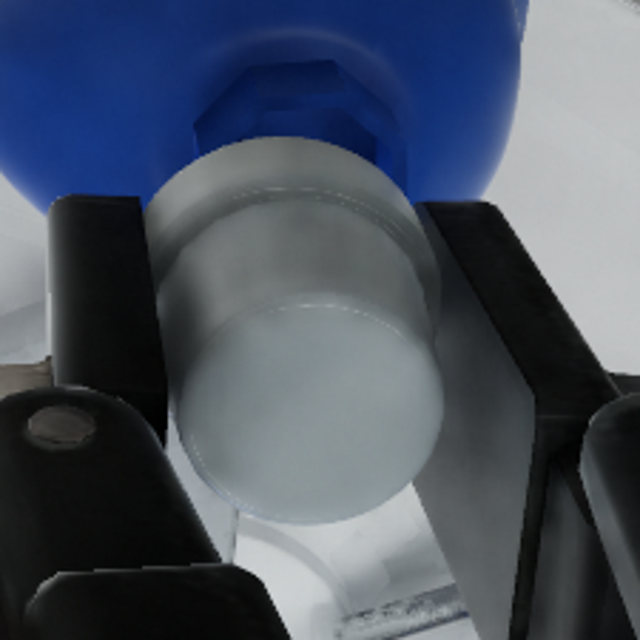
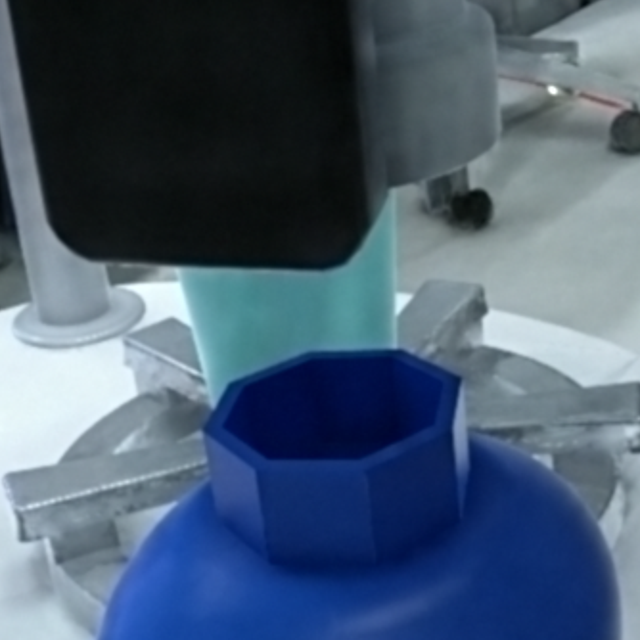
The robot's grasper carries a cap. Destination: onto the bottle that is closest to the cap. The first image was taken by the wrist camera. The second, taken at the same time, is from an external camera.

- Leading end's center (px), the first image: (274, 275)
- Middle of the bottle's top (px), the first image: (305, 189)
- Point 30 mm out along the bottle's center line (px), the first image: (362, 348)
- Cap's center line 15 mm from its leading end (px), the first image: (295, 360)
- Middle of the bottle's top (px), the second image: (334, 404)
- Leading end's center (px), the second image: (330, 146)
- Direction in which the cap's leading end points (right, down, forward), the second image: [0.11, 0.98, 0.17]
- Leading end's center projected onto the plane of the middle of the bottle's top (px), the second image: (357, 371)
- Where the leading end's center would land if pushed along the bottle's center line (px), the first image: (246, 184)
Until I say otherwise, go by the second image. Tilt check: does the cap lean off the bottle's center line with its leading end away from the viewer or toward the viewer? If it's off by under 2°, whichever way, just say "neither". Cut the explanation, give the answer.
neither
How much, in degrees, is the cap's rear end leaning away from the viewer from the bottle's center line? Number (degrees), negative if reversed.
1
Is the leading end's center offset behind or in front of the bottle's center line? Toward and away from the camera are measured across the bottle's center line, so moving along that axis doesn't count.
Behind
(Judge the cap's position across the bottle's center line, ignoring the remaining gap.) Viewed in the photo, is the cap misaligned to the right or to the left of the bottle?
Right
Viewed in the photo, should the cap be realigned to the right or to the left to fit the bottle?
Left
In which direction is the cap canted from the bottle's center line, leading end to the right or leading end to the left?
Left
